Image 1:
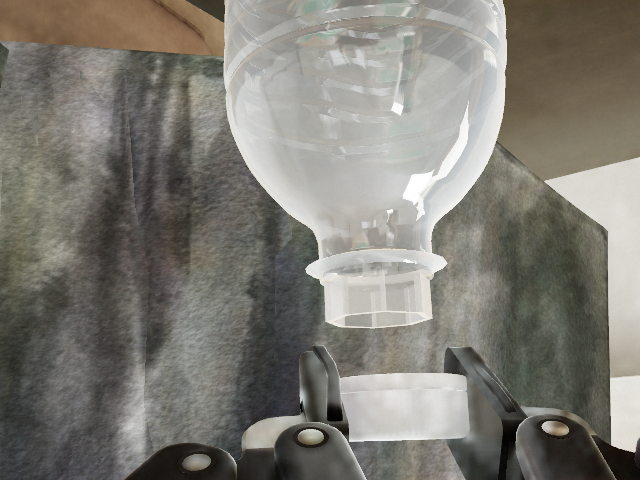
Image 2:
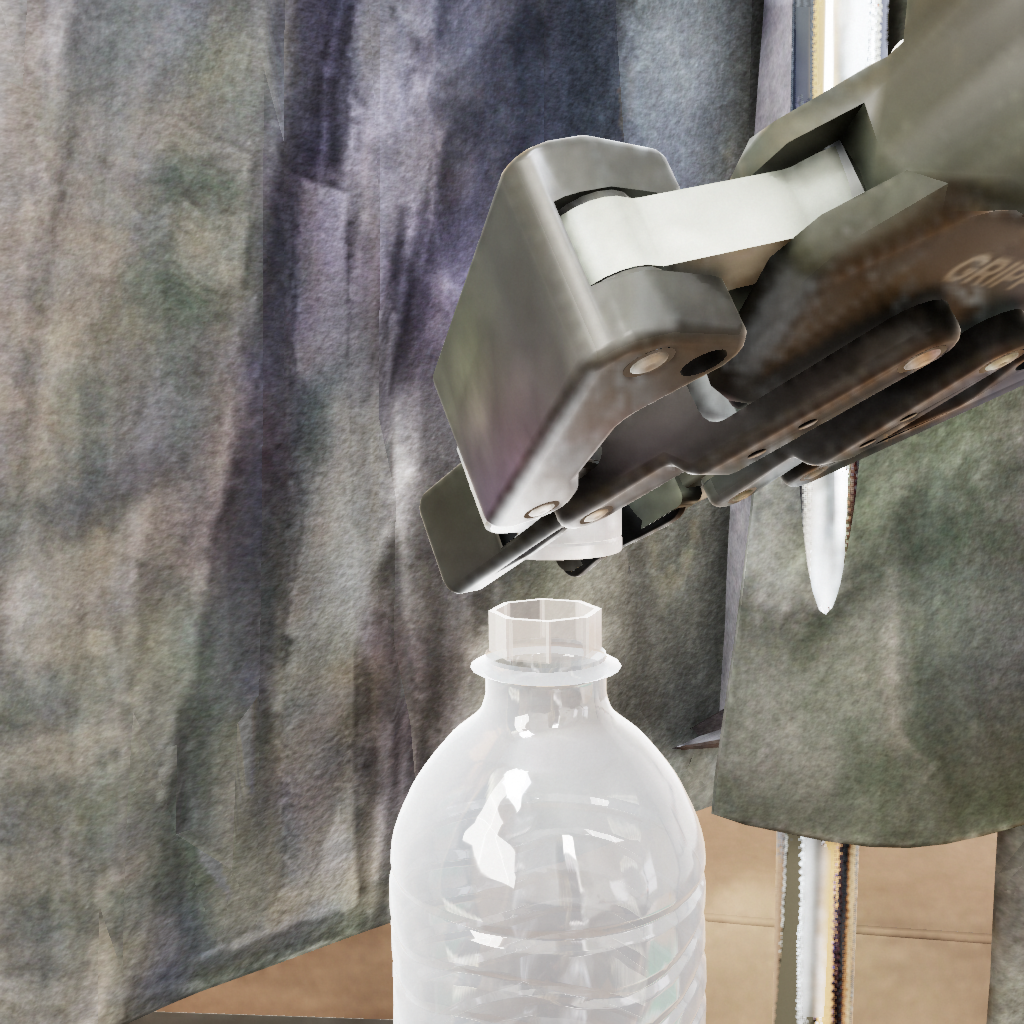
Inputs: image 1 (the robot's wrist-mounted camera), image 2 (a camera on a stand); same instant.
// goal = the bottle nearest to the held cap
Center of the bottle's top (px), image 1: x=379, y=320
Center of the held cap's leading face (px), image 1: x=396, y=379
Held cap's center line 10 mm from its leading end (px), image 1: x=399, y=428
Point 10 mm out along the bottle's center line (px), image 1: x=382, y=366
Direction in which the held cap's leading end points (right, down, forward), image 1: [-0.03, -0.96, 0.27]
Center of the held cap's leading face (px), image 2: x=550, y=549
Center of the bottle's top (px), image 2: x=544, y=609
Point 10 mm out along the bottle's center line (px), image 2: x=544, y=561
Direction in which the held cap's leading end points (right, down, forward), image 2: [0.01, 0.99, 0.11]
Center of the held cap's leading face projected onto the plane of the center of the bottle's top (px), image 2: x=551, y=613
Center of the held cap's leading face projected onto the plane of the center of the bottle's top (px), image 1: x=392, y=316
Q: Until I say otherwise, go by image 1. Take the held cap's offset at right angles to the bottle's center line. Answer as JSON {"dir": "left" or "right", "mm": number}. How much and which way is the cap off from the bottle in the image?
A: {"dir": "right", "mm": 2.9}
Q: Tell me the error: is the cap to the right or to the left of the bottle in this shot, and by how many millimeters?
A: To the right, 2.9 millimeters
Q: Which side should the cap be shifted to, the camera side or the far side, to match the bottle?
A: The far side, 3.6 mm.
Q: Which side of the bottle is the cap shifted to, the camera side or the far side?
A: The camera side, 3.6 mm.
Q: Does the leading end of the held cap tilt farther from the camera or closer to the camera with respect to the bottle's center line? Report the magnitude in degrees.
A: 0.2° closer
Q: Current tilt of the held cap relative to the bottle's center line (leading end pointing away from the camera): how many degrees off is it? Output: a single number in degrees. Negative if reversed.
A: -0.2
